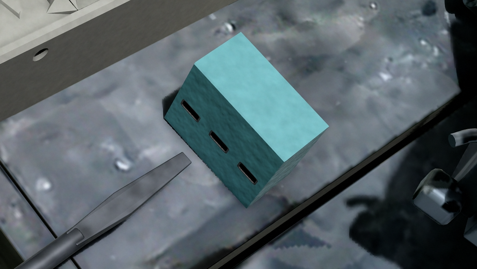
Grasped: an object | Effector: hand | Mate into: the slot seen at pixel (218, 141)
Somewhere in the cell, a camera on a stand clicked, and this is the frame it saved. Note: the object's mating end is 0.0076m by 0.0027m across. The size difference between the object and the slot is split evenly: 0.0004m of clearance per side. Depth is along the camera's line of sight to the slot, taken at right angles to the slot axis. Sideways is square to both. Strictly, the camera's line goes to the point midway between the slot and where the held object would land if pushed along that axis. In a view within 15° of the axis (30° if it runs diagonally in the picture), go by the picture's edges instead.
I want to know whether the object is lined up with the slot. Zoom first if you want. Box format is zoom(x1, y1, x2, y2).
zoom(110, 80, 270, 240)
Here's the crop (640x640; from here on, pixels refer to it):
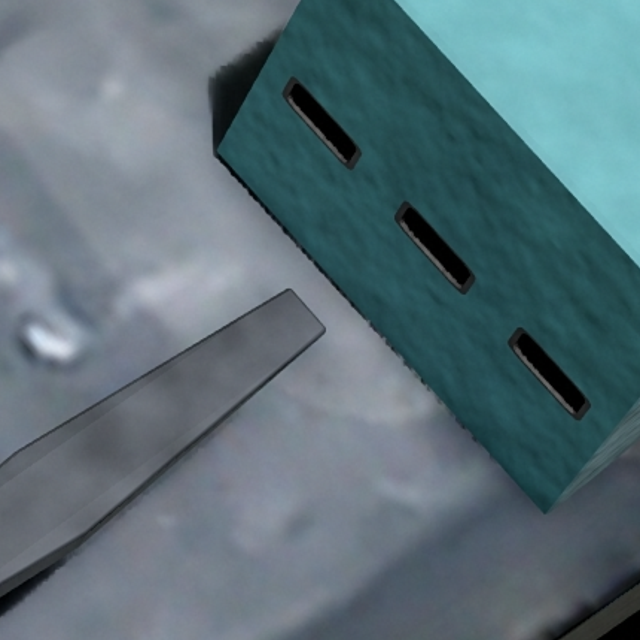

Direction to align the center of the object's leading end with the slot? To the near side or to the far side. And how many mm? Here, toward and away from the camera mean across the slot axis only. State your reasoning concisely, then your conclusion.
Leading end at [308, 309], slot at [434, 247]
Gap along the axis ≈ 19.3 mm
Pushed straight in, it lands at [460, 197]
Its miss has a component of 50.9 px to the near side
Scale that way ≈ 6.14 px/mm
Offset = 50.9 / 6.14 = 8.3 mm
=> 8.3 mm to the far side

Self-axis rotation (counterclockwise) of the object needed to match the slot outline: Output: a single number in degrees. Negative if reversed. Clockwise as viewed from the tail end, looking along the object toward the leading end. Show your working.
Across its leading end, its midline runs from [288, 286] to [328, 332]
Matched to the slot, that would run from [288, 286] to [328, 332]
So it's rolled about 0°
=> 0

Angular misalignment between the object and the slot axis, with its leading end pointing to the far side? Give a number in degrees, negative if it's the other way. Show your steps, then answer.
Leading end at [308, 309]
20 mm back along its center line: [137, 434]
If it were straight, that would be at [140, 433]
The difference has a component of 3.1 px to the far side
At about 5.68 px/mm, that's 3.1 / 5.68 = 0.5 mm
Its tail end leans asin(0.5 / 20) = 1° that way, so its leading end points to the near side
=> -1

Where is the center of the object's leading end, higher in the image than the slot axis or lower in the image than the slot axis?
Higher

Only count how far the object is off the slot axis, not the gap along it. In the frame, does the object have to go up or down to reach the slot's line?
It has to go down in the frame.

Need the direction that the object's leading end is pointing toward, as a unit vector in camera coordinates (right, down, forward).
[0.68, -0.50, 0.53]

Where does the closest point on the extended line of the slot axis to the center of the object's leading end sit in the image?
[284, 359]
